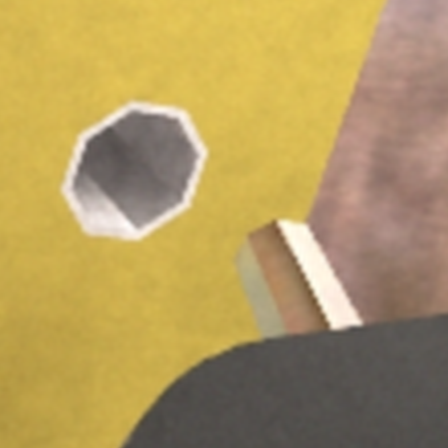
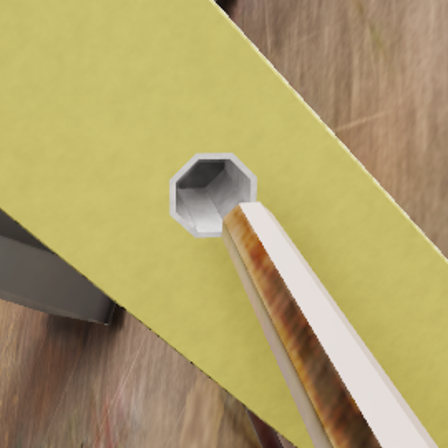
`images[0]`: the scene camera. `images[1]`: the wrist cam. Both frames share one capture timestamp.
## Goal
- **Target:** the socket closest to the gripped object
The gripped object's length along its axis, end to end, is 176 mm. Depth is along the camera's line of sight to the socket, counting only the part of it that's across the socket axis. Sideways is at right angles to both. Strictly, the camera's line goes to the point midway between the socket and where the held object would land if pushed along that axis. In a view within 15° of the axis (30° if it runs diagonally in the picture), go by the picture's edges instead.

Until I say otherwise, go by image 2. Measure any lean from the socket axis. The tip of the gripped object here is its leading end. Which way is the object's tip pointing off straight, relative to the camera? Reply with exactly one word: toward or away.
toward

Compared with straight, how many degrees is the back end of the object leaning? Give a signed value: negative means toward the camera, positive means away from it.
+13°

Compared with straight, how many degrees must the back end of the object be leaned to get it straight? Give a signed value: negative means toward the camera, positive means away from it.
-13°

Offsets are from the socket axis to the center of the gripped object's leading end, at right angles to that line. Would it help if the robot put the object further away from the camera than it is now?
Yes

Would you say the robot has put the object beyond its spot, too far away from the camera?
No

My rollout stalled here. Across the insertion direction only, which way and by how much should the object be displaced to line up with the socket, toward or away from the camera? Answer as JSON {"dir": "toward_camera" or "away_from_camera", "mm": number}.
{"dir": "away_from_camera", "mm": 3}

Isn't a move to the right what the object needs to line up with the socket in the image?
No

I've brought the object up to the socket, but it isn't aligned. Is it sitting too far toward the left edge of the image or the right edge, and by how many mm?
The right edge, 2 mm

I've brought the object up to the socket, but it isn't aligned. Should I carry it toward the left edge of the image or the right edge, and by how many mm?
The left edge, 2 mm
